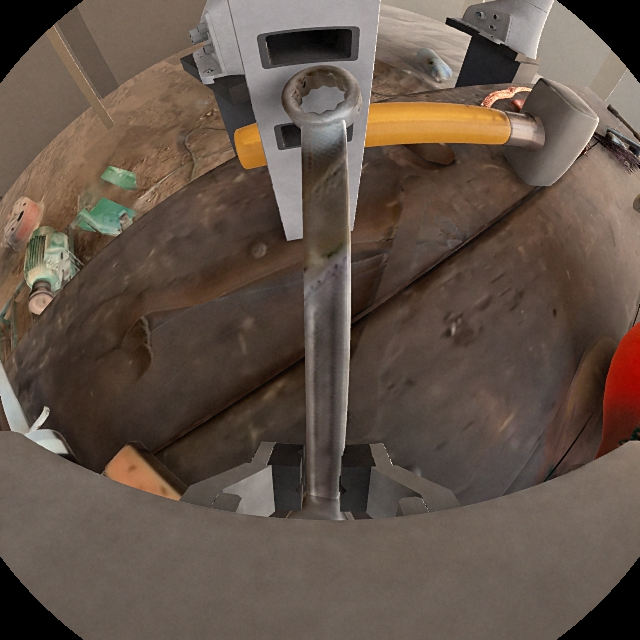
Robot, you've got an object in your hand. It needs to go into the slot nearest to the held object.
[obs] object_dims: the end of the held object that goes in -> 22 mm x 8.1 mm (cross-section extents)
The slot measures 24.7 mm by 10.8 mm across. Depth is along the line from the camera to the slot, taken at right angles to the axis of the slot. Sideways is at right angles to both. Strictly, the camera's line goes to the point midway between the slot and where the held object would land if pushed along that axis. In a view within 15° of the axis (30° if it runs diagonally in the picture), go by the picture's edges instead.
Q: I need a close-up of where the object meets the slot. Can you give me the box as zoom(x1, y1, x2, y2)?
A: zoom(230, 0, 610, 380)
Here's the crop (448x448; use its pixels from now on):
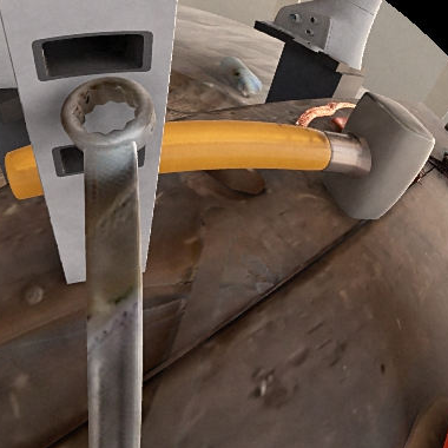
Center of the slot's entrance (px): (94, 53)
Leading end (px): (106, 84)
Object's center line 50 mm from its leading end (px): (107, 267)
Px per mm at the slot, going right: 4.0
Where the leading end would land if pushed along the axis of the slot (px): (103, 78)
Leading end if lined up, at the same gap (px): (96, 58)

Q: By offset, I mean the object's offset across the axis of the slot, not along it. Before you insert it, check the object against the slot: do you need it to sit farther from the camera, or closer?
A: Closer

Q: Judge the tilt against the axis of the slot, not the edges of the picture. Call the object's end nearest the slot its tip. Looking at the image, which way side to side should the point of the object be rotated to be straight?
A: Left

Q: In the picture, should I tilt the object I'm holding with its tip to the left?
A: Yes

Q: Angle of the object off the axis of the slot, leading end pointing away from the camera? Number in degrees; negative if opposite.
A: -23

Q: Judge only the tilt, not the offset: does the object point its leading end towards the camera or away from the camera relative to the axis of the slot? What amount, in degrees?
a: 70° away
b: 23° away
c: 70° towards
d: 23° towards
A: d

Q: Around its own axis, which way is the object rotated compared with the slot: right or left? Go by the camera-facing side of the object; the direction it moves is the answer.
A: Left

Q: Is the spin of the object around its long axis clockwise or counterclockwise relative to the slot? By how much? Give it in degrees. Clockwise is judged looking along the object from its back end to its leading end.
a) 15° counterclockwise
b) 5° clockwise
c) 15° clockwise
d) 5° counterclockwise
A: a
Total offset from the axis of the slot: 0.0083 m
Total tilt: 29°
